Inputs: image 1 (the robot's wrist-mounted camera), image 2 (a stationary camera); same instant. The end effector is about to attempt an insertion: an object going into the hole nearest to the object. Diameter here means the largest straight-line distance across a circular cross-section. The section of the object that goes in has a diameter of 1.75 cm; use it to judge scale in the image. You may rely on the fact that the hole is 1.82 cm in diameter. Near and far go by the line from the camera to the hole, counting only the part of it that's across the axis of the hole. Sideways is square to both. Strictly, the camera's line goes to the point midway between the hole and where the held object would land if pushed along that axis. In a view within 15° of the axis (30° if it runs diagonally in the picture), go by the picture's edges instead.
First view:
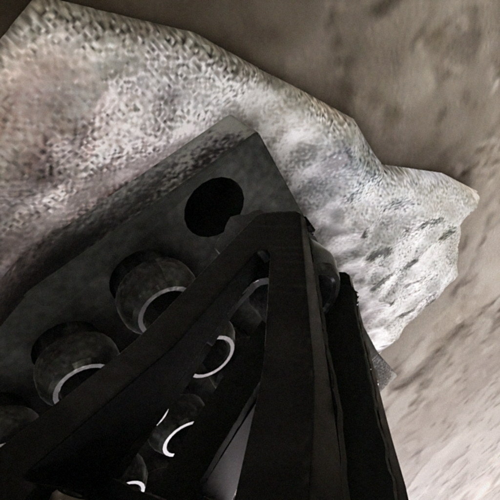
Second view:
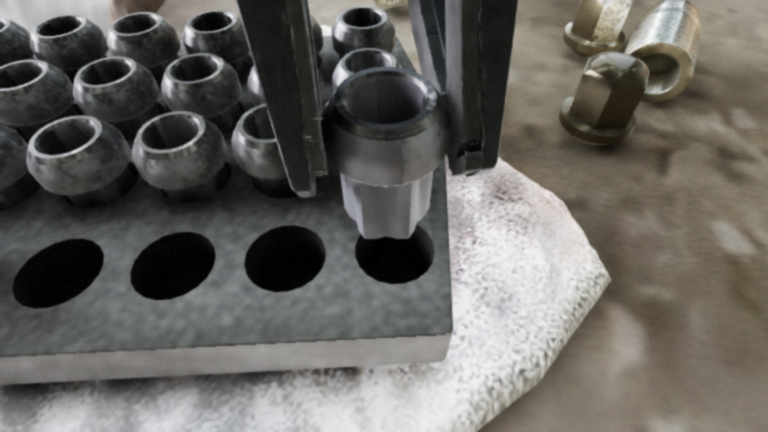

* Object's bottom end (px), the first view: (242, 237)
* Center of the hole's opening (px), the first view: (214, 207)
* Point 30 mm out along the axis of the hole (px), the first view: (275, 267)
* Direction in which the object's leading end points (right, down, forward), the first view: [-0.54, -0.50, 0.67]
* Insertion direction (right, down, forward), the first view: [-0.52, -0.52, 0.68]
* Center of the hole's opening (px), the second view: (394, 249)
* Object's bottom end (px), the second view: (386, 209)
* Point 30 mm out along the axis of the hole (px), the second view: (395, 153)
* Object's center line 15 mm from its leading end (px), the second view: (386, 157)
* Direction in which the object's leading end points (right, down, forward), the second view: [0.01, 0.62, 0.79]
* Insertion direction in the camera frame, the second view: [0.01, 0.64, 0.77]
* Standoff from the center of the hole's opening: 14.1 mm
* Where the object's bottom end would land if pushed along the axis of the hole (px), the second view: (387, 249)
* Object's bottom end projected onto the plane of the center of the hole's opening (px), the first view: (216, 212)
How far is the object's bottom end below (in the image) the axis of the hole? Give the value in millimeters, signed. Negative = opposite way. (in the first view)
+0.5
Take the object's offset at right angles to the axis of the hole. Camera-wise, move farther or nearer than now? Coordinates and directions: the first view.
Nearer
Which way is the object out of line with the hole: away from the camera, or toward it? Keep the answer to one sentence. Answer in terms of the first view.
It is out of line away from the camera.
